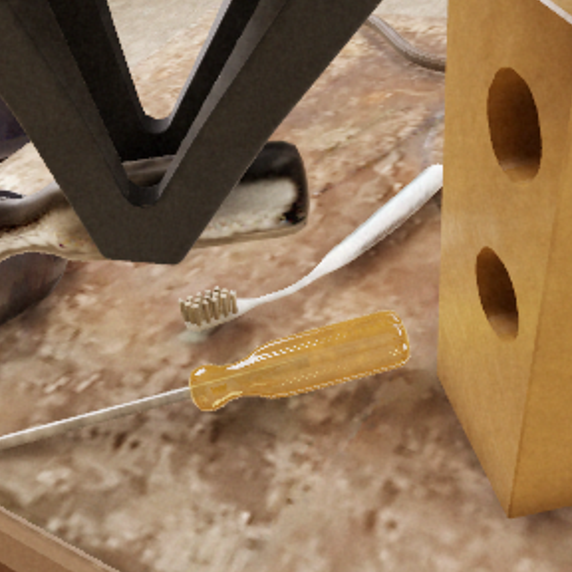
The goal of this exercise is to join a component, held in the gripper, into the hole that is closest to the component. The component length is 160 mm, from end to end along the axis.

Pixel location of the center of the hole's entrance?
[512, 128]
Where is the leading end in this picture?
[308, 184]
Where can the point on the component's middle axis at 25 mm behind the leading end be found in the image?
[175, 204]
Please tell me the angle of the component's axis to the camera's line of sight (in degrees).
89
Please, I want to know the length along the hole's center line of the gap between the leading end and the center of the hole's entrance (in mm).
36
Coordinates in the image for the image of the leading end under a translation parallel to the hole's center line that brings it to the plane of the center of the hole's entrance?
[501, 140]
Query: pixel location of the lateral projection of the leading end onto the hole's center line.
[311, 174]
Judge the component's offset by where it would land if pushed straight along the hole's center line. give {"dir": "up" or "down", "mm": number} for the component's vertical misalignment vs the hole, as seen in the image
{"dir": "down", "mm": 2}
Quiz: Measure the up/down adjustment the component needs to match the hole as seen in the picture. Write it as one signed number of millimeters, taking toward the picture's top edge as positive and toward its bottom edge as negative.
+2 mm
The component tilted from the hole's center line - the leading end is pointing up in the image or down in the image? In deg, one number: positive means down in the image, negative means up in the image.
4
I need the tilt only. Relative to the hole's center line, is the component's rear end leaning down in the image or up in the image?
Up
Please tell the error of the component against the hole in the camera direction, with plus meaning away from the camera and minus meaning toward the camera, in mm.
+6 mm
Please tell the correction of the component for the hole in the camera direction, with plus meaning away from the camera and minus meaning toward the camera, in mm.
-6 mm
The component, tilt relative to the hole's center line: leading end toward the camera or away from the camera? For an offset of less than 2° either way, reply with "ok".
Toward
